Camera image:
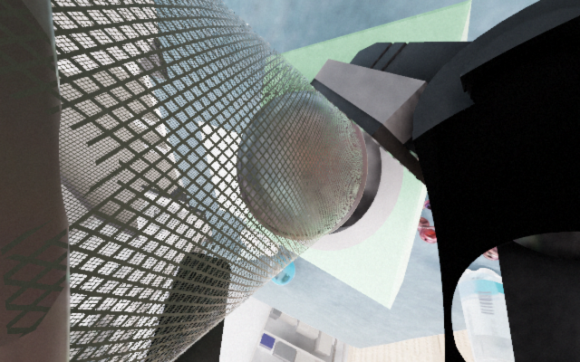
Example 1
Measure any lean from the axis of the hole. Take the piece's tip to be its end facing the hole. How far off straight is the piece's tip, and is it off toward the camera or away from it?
9°, away from the camera
